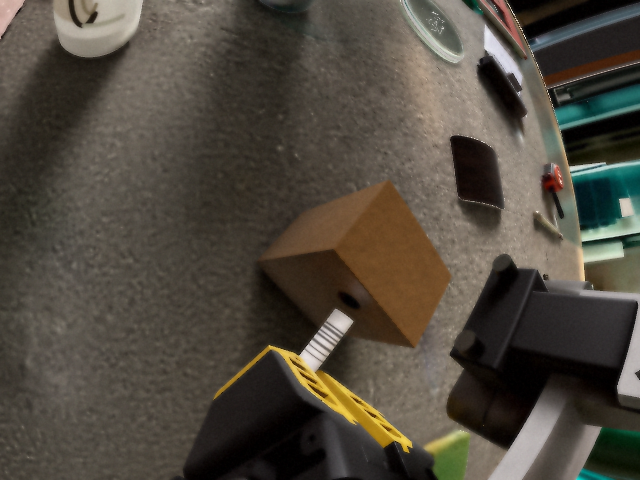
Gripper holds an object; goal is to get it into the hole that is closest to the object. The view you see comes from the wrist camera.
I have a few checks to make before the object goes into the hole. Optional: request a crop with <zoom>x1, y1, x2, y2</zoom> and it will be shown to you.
<zoom>290, 270, 390, 370</zoom>
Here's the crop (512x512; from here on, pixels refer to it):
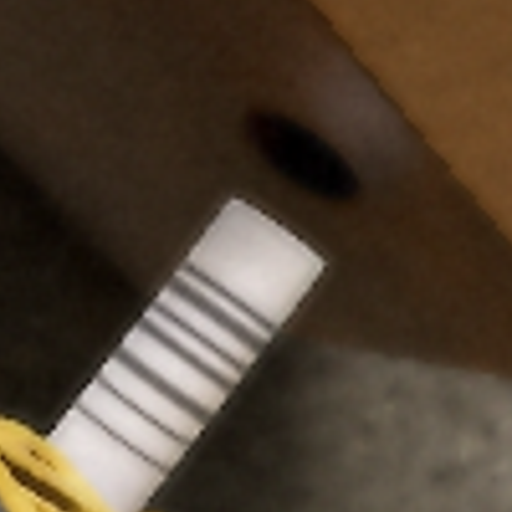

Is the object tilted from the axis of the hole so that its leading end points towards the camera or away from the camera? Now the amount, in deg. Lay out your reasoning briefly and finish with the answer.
If it were straight, the object would be seen about 70° from end-on
It's seen about 85° from end-on
Its back end leans 85 - 70 = 15° away from the camera, so its leading end points towards the camera
Answer: 15° towards

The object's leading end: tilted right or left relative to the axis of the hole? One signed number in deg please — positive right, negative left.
1

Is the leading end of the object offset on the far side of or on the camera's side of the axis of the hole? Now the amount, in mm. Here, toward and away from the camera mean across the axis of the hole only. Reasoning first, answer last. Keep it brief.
Leading end at (278, 231), hole at (300, 156)
Gap along the axis ≈ 9.4 mm
Pushed straight in, it lands at (332, 155)
Its miss has a component of 18.9 px towards the camera
Scale that way ≈ 4.0 px/mm
Offset = 18.9 / 4.0 = 4.7 mm
Answer: 4.7 mm to the camera's side

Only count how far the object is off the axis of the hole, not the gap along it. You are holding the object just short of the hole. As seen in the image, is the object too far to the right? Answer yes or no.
Yes

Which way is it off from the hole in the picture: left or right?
Right

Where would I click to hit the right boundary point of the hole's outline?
(357, 196)

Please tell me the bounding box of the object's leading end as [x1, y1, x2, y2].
[231, 197, 325, 265]

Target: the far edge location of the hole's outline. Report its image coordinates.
(285, 177)

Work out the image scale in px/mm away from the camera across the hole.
3.9

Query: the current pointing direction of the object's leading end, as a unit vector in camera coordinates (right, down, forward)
[0.60, -0.76, 0.23]

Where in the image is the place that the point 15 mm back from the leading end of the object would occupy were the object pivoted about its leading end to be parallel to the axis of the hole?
(186, 357)

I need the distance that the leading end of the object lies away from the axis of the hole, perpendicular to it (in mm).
5.3
